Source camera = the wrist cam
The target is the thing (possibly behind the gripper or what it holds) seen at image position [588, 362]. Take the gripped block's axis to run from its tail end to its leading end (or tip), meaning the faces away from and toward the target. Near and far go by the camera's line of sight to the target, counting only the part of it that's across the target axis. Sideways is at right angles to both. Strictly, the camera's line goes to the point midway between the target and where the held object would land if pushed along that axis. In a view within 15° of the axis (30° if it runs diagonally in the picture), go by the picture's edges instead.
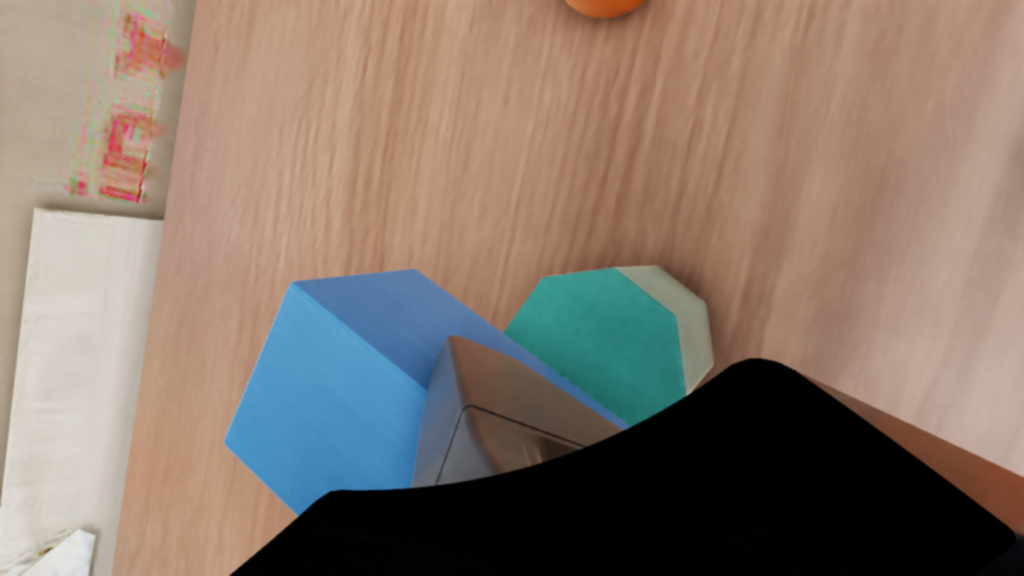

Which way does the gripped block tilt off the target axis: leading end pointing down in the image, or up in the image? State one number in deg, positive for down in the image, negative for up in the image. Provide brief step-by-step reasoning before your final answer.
Leading end at x=512, y=437
10 mm back along its center line: x=482, y=456
If it were straight, that would be at x=485, y=453
The difference has a component of 1.1 px down in the image
At about 6.88 px/mm, that's 1.1 / 6.88 = 0.2 mm
Its tail end leans asin(0.2 / 10) = 1° that way, so its leading end points up in the image
Final answer: -1
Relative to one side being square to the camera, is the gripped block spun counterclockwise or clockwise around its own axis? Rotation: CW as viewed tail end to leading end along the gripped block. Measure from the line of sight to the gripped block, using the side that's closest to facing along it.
counterclockwise
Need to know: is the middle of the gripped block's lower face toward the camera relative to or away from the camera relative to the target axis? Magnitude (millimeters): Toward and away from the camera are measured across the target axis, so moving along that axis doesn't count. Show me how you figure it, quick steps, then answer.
Leading end at x=512, y=437, target at x=588, y=362
Gap along the axis ≈ 24.1 mm
Pushed straight on, it lands at x=562, y=407
Its miss has a component of 44.2 px away from the camera
Scale that way ≈ 4.86 px/mm
Offset = 44.2 / 4.86 = 9.1 mm
Final answer: away, 9.1 mm
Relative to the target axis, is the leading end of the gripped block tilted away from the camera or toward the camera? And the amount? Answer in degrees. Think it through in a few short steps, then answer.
If it were straight, the gripped block would be seen about 28° from end-on
It's seen about 31° from end-on
Its tail end leans 31 - 28 = 3° away from the camera, so its leading end points toward the camera
Final answer: toward, 3°
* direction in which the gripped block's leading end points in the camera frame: [0.44, -0.09, 0.89]
